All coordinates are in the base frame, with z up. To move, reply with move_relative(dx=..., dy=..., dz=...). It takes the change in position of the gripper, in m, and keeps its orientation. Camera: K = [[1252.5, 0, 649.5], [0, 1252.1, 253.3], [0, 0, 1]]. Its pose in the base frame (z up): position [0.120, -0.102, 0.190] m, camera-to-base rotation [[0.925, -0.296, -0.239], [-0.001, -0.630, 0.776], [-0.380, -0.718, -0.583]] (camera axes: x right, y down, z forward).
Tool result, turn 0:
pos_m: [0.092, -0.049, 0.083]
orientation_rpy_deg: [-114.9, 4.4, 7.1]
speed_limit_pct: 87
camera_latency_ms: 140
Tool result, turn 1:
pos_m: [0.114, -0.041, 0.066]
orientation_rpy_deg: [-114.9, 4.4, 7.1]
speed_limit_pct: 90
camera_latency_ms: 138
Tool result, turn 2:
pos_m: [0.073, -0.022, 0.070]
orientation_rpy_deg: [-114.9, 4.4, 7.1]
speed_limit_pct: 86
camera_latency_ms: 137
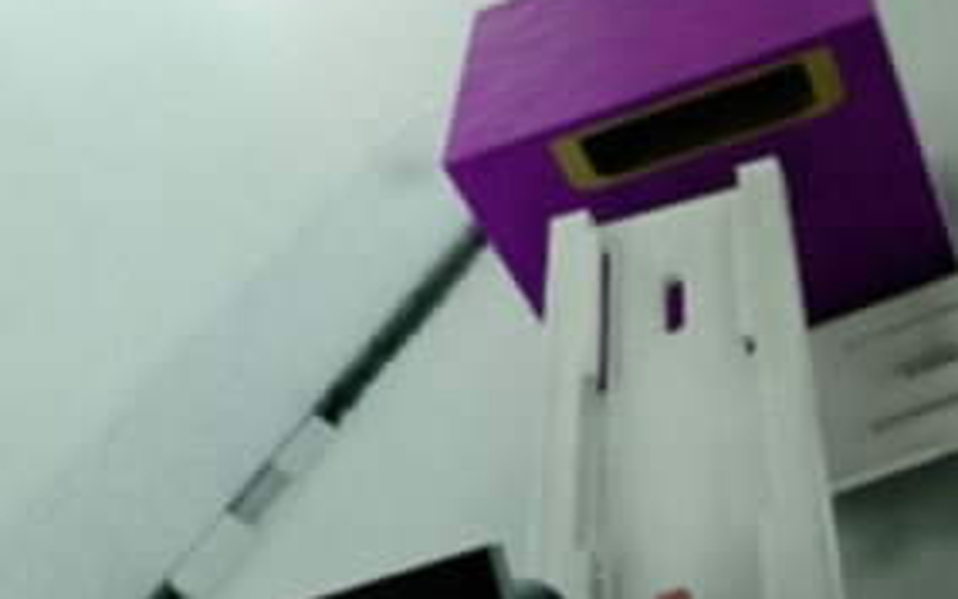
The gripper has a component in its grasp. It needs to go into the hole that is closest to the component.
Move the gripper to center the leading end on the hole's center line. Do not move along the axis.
move_relative(dx=0.006, dy=0.000, dz=-0.001)
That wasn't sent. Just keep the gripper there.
move_relative(dx=0.000, dy=0.000, dz=0.000)
